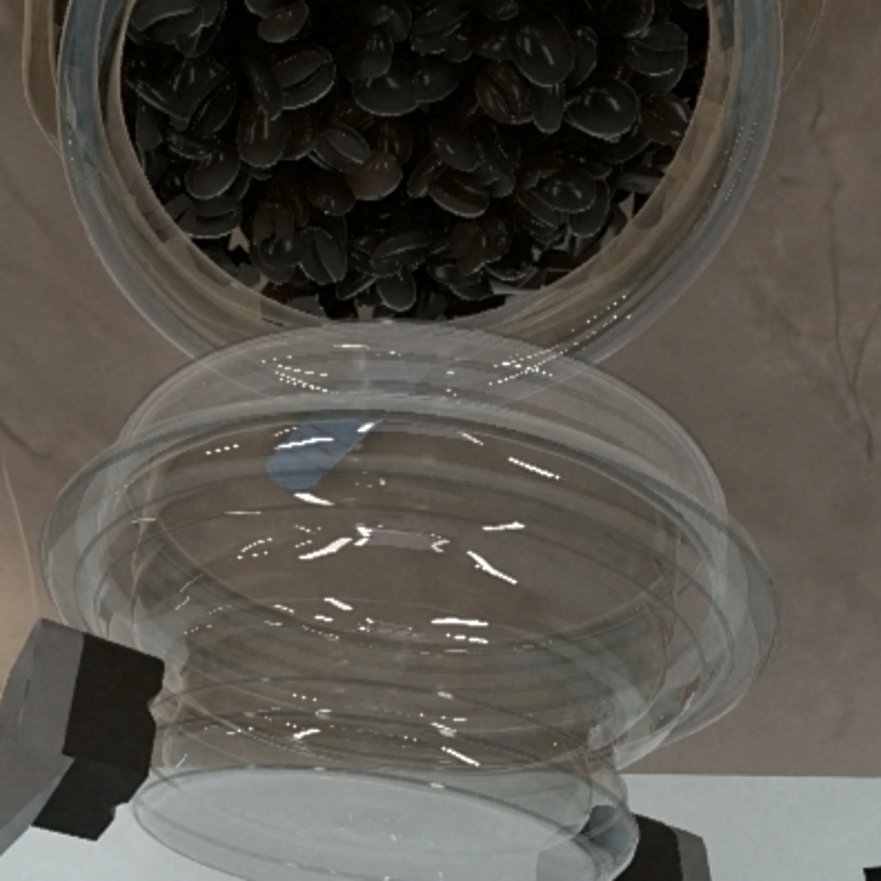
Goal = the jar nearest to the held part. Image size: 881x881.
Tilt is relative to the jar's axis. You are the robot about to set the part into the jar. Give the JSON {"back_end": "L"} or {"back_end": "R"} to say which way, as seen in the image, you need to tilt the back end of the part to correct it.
{"back_end": "R"}
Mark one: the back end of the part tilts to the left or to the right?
left
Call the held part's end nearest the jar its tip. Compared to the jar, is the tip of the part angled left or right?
Right.
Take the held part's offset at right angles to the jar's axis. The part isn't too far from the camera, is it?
Yes, it is.
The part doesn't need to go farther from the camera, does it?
No, it doesn't.
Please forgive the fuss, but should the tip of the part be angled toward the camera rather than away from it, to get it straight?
No
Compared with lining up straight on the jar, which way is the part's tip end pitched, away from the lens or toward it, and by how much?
Toward the lens, 8°
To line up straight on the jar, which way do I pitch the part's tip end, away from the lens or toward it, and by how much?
Away from the lens, 8°
